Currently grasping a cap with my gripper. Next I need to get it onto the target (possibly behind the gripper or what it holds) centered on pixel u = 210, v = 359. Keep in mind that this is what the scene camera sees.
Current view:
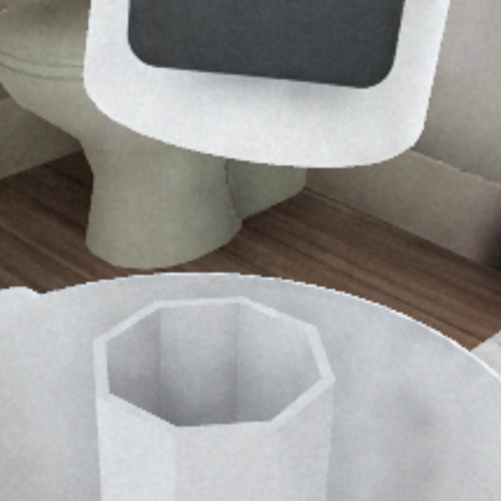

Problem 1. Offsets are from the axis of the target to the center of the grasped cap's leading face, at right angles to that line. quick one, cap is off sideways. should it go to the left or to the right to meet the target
to the left
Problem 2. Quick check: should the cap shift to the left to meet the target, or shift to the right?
It should shift to the left.
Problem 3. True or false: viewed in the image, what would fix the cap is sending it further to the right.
False
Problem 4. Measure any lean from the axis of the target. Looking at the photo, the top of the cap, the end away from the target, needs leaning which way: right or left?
left
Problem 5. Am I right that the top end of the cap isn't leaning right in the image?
No
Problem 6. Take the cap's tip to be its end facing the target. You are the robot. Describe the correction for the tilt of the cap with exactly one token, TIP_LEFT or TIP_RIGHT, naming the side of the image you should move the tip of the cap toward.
TIP_RIGHT
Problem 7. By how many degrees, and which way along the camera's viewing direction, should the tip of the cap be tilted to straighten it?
8° away from the camera
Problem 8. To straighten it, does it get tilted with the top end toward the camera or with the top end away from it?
Top toward
